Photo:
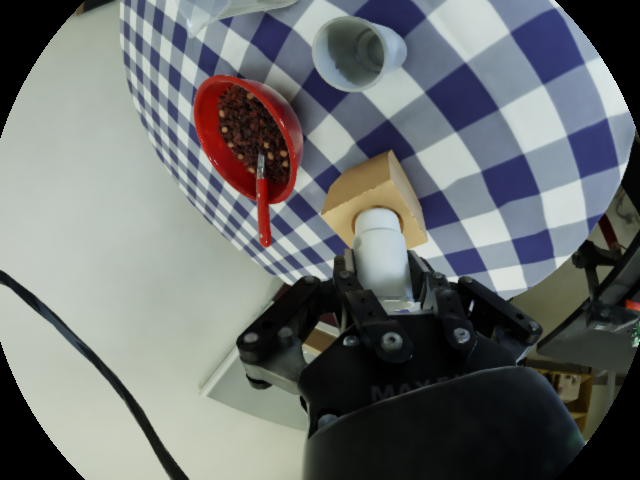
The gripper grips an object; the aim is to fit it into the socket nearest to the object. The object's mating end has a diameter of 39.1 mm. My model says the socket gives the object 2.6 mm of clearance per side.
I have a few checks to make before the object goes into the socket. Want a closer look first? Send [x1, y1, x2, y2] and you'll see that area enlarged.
[210, 90, 450, 330]
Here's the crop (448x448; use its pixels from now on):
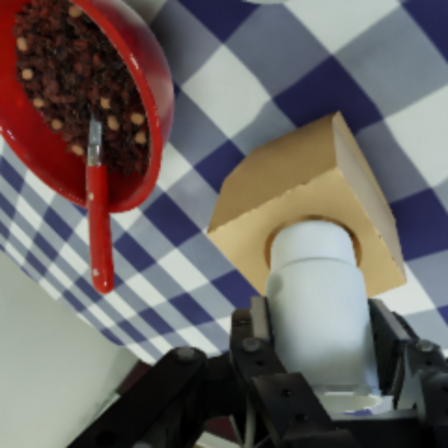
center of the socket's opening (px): (312, 255)
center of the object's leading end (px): (310, 237)
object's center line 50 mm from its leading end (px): (318, 354)
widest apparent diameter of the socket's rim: 98 px
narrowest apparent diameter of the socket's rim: 76 px
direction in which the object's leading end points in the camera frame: [0.05, -0.90, 0.44]
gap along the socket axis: 6.5 mm
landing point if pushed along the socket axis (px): (311, 228)
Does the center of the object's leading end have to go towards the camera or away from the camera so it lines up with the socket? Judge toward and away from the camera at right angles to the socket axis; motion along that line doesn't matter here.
away
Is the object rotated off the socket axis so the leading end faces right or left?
left
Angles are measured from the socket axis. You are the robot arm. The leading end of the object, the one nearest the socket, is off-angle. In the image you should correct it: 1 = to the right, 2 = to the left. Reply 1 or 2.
1
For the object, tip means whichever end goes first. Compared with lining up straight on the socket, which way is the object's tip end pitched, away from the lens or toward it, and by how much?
Toward the lens, 20.3°
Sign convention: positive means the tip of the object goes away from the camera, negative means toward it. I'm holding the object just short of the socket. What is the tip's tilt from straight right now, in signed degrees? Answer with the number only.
-20.3
